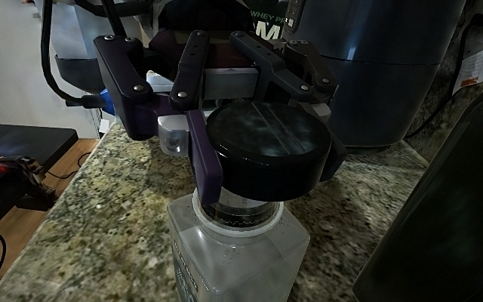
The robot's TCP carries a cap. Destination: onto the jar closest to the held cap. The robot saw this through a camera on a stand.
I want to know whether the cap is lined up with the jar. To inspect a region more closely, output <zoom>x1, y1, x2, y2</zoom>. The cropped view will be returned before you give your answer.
<zoom>150, 92, 360, 302</zoom>
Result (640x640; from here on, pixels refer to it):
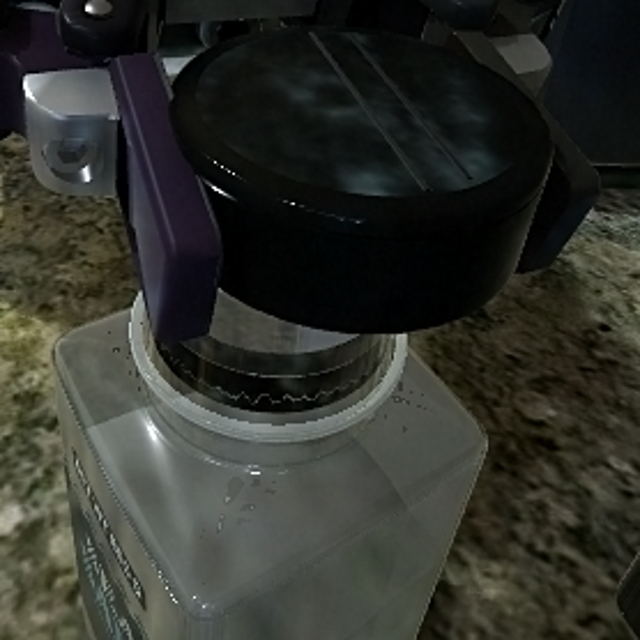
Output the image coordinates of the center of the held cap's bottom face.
(342, 208)
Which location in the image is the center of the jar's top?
(276, 262)
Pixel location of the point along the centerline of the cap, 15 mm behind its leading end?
(356, 127)
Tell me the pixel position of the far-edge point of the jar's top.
(288, 188)
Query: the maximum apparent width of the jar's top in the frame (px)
259 px
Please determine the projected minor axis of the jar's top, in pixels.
171 px
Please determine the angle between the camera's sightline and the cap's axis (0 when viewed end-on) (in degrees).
54°
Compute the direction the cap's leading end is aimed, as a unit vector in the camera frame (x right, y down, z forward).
[-0.08, 0.82, 0.57]
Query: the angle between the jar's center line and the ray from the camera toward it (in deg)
49°
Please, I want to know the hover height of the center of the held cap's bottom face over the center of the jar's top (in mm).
25 mm
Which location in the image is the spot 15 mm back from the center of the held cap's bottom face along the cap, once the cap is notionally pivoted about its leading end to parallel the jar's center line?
(355, 127)
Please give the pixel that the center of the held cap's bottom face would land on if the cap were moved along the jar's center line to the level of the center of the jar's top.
(324, 320)
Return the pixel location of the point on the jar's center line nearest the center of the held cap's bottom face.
(287, 154)
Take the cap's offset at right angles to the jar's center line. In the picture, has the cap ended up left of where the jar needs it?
No
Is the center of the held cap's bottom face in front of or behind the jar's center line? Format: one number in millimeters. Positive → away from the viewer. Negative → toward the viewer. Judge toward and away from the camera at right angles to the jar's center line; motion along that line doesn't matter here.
-14
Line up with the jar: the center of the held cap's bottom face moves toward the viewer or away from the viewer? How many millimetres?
Away, 14 mm
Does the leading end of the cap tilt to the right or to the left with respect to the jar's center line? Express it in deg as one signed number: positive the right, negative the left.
0
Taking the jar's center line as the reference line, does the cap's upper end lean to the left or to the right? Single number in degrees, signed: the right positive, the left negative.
0
